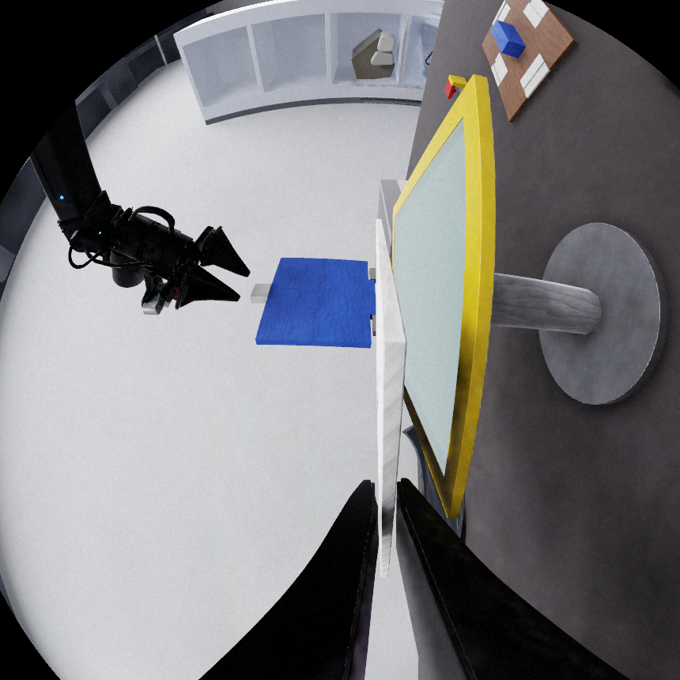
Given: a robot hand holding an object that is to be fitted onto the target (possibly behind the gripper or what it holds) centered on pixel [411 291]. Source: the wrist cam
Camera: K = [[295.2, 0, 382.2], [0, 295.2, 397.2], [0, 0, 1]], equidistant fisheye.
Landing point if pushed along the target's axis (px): (410, 367)

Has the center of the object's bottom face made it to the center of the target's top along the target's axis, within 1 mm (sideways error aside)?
No

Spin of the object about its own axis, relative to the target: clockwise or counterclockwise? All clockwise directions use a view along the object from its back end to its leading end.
Clockwise
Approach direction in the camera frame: [1.00, -0.02, 0.08]
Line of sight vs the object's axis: 88.2 deg

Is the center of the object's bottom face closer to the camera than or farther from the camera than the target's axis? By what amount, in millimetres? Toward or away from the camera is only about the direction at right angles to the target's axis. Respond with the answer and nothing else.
1.0 mm farther
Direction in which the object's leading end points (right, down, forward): [1.00, -0.01, 0.02]
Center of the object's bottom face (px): (384, 367)

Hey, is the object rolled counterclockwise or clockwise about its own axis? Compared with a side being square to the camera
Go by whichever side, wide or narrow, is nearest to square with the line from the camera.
Clockwise

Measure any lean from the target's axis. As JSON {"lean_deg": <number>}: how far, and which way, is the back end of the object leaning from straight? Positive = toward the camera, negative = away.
{"lean_deg": -3.3}

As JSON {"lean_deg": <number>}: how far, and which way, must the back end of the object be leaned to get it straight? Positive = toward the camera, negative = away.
{"lean_deg": 3.3}
